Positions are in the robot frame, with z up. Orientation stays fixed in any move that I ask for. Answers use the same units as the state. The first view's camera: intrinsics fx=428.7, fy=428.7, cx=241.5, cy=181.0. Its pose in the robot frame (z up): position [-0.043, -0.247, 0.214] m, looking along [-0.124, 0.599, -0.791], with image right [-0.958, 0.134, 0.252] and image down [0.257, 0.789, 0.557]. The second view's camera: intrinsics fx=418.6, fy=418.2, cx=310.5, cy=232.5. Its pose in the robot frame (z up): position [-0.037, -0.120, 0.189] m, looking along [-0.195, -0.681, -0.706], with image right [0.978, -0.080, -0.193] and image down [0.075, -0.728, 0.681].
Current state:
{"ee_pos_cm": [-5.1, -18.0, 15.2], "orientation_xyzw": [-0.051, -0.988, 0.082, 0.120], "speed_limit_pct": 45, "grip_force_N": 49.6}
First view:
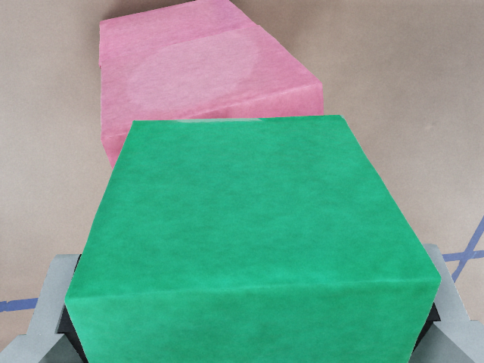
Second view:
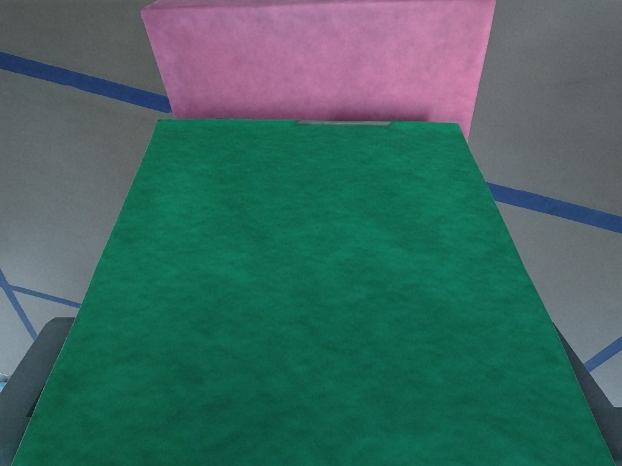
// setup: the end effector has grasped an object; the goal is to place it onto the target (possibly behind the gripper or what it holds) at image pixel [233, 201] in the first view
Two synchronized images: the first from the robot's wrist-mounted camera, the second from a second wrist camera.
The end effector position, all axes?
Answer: [-5.1, -18.0, 15.2]
